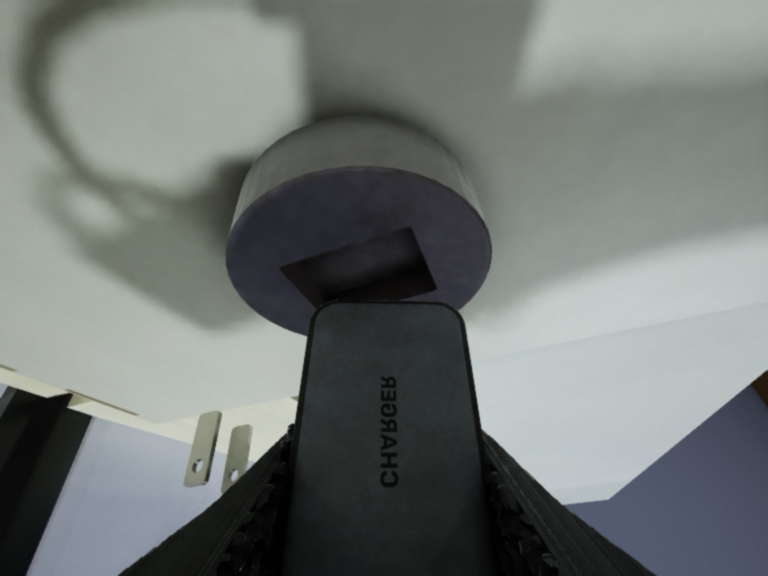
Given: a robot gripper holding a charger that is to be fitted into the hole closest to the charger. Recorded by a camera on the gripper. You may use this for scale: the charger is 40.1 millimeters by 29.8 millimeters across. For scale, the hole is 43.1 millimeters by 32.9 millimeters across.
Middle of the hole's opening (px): (362, 279)
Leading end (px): (385, 327)
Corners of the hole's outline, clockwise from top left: (277, 267), (410, 225), (437, 289), (326, 319)
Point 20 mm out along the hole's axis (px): (364, 331)
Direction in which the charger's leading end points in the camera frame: [0.00, -0.79, 0.61]
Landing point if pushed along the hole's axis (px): (381, 278)
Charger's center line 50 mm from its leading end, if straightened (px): (402, 526)
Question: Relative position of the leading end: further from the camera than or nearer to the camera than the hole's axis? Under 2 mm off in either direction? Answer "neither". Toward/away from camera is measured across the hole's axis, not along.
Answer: neither
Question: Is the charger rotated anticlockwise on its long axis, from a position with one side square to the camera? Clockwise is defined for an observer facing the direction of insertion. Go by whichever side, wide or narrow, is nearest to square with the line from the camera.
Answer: No
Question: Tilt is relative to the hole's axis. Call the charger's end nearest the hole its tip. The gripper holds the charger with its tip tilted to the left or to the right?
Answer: The tip is tilted to the right.
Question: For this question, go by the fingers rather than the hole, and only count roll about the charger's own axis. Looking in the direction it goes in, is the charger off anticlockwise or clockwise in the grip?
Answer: clockwise
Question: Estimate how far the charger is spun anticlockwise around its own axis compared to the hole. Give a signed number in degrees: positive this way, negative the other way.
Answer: -22
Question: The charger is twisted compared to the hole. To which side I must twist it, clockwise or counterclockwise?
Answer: Counterclockwise
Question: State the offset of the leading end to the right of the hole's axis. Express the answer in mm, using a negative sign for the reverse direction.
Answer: 6
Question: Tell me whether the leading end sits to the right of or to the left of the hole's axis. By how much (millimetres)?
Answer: Right, 6 mm
